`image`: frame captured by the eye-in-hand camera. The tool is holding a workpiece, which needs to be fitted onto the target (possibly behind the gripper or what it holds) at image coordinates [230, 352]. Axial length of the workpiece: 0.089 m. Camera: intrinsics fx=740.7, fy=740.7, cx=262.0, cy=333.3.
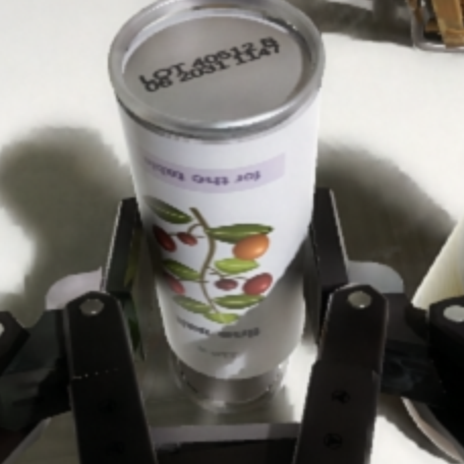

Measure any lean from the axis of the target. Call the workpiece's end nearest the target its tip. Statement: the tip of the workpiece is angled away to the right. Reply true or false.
true

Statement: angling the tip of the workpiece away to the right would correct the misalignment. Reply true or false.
false

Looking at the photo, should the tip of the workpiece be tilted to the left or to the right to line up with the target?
To the left.

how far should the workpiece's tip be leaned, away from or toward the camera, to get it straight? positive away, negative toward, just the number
+8°

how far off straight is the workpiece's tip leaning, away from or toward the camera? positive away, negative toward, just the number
-8°
